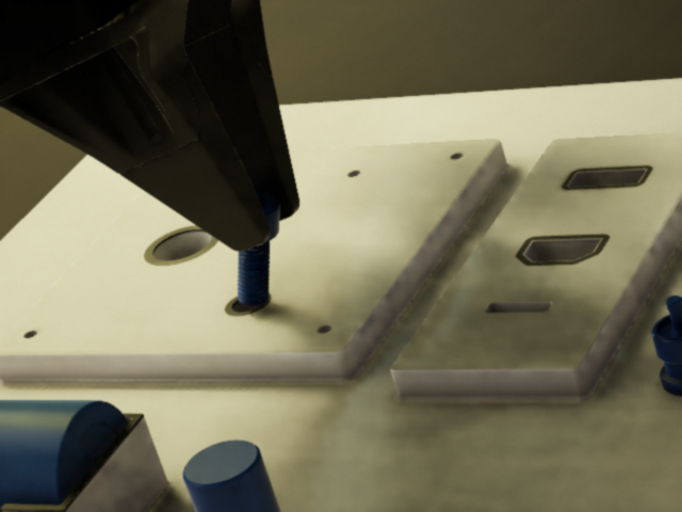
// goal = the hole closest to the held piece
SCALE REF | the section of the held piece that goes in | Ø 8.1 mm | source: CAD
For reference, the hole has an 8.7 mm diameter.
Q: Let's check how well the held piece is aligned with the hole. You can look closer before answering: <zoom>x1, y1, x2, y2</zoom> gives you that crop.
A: <zoom>200, 230, 310, 340</zoom>
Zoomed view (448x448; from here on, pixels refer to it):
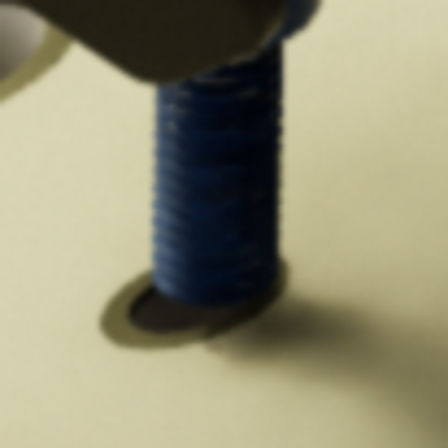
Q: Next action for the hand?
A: Swing the held piece's rear end 16° left and 8° away from the camera, pivoting on its lower end. Move the held piece 1.7 mm left and 3.8 mm away from the camera. Then guide it straight in.
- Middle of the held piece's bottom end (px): (215, 275)
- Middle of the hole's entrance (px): (194, 296)
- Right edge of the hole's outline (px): (260, 274)
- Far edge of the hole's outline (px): (184, 267)
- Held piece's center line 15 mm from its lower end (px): (219, 74)
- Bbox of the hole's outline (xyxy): [128, 260, 260, 333]
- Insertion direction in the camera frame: [0.27, 0.86, 0.44]
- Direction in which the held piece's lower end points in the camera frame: [-0.03, 0.85, 0.53]
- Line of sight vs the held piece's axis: 57°
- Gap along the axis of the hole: 2.8 mm
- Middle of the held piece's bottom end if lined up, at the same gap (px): (181, 259)
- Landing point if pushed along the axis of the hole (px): (228, 313)
